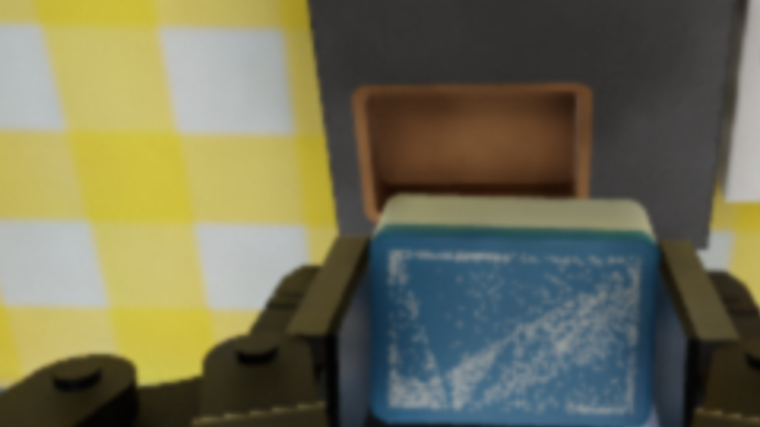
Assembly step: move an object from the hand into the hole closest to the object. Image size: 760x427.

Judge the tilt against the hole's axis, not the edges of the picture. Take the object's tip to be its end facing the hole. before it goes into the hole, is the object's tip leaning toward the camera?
no
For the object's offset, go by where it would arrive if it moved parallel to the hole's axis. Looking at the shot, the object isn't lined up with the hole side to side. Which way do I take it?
Left
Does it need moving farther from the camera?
Yes.
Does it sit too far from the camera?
No.
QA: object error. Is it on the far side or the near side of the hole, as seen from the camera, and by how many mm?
Near side, 4.5 mm
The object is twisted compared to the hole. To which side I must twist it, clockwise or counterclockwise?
Counterclockwise
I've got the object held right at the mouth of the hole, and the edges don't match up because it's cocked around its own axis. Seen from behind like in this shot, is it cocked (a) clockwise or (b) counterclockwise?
a
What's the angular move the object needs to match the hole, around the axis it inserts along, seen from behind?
2 degrees counterclockwise
